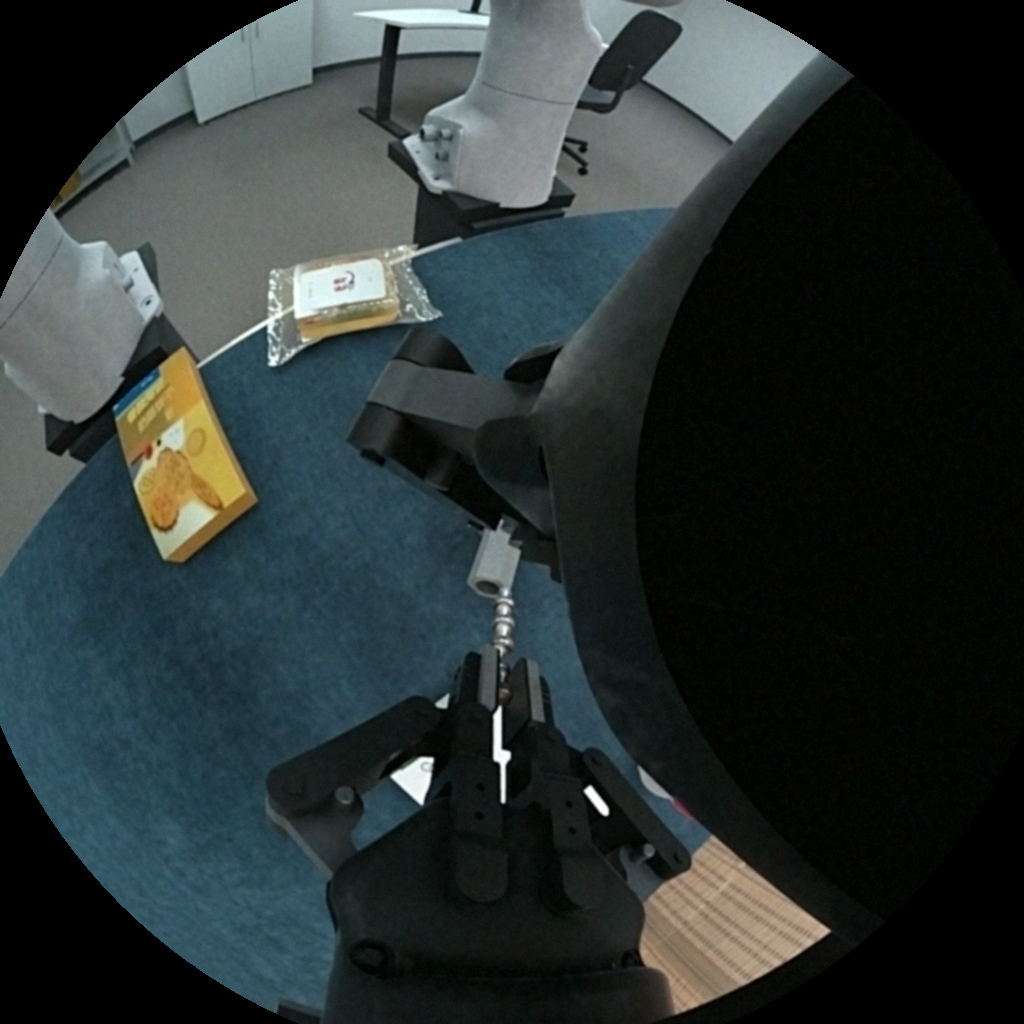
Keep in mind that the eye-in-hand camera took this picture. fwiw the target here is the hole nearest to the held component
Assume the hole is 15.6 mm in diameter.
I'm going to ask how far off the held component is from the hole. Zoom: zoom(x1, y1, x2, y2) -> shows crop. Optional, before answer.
zoom(470, 550, 580, 660)
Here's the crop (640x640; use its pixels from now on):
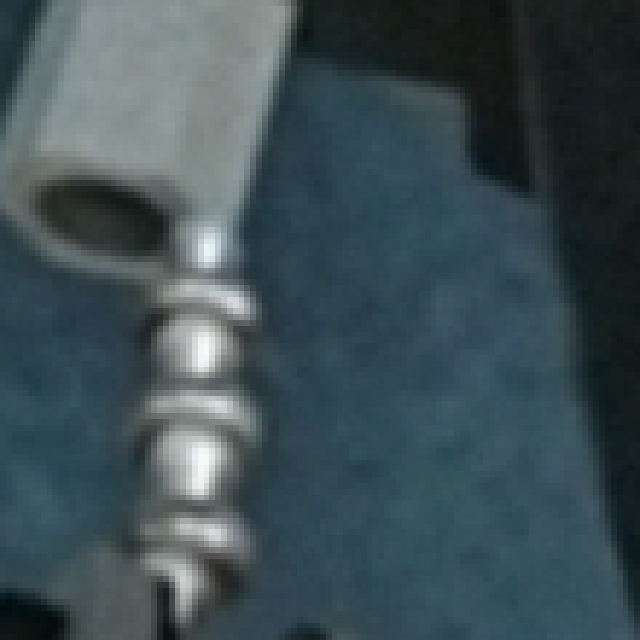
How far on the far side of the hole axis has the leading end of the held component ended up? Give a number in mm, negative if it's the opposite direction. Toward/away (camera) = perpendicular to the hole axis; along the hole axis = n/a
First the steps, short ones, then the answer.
Leading end at [202, 238], hole at [104, 220]
Gap along the axis ≈ 2.4 mm
Pushed straight in, it lands at [208, 218]
Its miss has a component of 30.6 px nearer to the camera
Scale that way ≈ 4.93 px/mm
Offset = 30.6 / 4.93 = 6.2 mm
Answer: -6.2
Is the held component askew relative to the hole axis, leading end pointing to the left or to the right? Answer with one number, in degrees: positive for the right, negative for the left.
-6
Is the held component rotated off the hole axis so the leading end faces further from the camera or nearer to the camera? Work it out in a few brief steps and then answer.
If it were straight, the held component would be seen about 61° from end-on
It's seen about 35° from end-on
Its tail end leans 61 - 35 = 26° nearer to the camera, so its leading end points further from the camera
Answer: further
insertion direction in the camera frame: [0.22, -0.72, 0.66]
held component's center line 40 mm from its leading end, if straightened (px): [97, 610]
